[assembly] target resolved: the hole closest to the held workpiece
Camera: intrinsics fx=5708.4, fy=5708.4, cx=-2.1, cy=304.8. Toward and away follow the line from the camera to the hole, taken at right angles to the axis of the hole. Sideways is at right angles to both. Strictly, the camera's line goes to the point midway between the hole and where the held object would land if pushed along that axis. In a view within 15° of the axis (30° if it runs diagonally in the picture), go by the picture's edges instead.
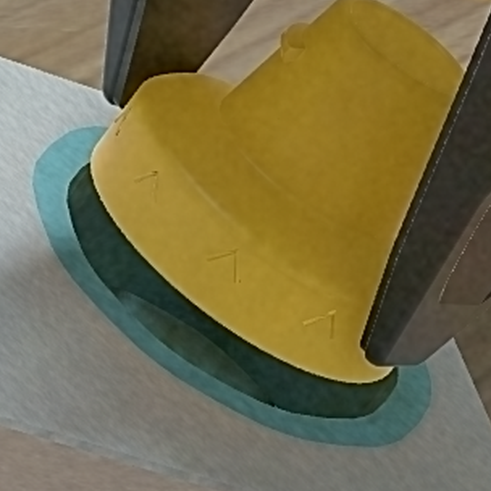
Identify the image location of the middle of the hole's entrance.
(233, 283)
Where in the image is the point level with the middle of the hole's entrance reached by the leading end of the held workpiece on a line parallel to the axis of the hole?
(227, 279)
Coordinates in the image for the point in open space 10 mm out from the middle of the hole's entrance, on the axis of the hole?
(282, 216)
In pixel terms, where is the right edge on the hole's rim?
(391, 397)
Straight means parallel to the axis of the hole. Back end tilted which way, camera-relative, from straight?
Away from the camera.
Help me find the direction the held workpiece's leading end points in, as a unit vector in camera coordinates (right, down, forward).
[-0.56, 0.74, 0.38]
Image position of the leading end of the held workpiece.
(242, 258)
